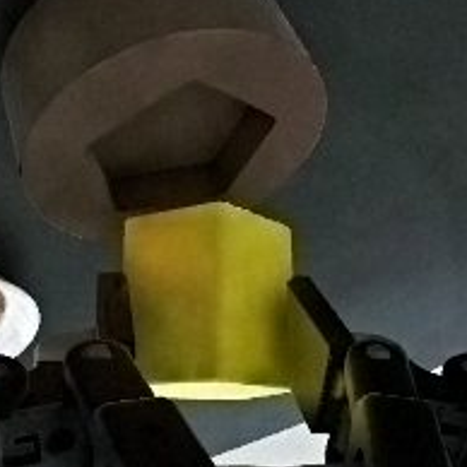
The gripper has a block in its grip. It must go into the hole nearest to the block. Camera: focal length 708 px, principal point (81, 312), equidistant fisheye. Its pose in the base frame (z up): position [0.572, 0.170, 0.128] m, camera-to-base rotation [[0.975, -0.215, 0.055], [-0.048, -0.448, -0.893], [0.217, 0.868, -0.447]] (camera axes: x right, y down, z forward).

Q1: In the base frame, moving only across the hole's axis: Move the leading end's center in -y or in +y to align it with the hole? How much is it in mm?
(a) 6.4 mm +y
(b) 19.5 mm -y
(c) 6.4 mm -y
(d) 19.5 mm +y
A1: d
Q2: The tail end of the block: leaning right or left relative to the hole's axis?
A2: left
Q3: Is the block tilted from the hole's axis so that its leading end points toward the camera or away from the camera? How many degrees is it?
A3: toward, 10 degrees
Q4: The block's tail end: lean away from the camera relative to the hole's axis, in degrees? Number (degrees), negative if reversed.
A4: 10
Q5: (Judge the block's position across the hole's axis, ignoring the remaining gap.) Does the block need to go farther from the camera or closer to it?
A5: Closer to the camera, by 20.0 mm.
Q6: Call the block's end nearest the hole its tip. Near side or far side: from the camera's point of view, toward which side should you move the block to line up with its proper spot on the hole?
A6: Near side
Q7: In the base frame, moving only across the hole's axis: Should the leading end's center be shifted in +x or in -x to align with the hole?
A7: -x
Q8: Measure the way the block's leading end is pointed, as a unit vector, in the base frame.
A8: [0.26, 0.25, -0.93]
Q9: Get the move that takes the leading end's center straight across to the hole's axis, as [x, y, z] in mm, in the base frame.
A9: [-4.7, 19.5, 0.0]
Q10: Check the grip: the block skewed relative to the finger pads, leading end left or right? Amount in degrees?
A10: right, 2 degrees
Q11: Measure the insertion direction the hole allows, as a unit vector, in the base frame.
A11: [0.00, 0.00, -1.00]
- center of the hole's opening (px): (180, 153)
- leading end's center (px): (205, 231)
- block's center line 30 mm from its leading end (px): (205, 351)
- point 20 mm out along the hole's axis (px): (207, 223)
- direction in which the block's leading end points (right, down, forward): [0.04, -0.98, 0.21]
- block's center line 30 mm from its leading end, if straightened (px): (243, 339)
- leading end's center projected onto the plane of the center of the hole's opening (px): (193, 199)
